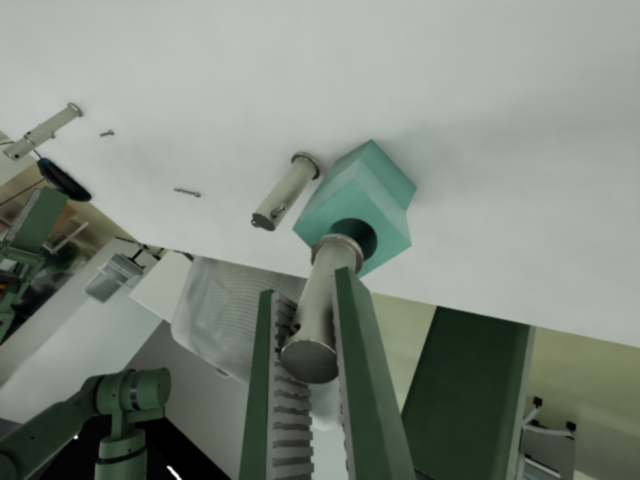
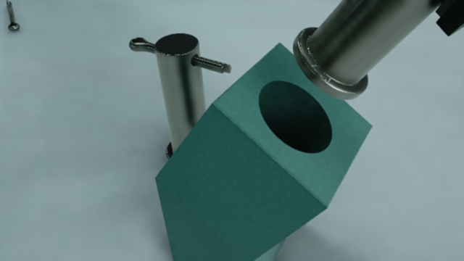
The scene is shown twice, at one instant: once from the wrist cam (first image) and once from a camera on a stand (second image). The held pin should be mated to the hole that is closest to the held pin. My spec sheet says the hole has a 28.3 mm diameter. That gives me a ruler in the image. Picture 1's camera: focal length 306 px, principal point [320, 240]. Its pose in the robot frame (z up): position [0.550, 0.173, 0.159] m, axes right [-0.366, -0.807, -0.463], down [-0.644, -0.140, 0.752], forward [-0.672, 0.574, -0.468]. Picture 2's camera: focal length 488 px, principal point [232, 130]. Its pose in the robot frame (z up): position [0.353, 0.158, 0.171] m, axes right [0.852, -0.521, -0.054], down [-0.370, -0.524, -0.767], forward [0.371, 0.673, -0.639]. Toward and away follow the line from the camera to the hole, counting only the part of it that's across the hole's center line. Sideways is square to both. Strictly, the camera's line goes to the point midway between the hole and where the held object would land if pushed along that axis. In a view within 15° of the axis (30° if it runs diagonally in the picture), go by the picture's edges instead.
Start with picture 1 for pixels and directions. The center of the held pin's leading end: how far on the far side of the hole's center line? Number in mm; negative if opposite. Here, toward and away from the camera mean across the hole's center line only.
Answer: 0

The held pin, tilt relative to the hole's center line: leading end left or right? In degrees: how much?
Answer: 0 degrees
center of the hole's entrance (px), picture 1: [351, 241]
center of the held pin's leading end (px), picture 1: [336, 256]
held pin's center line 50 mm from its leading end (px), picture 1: [319, 327]
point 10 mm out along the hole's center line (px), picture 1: [349, 250]
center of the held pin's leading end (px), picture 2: [327, 66]
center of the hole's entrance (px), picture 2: [296, 115]
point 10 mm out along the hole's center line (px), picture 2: [314, 97]
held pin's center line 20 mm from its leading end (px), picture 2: [372, 19]
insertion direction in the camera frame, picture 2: [-0.47, 0.55, 0.69]
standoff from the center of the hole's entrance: 18 mm
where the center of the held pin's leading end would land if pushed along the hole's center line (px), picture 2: [293, 101]
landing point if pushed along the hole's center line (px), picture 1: [341, 239]
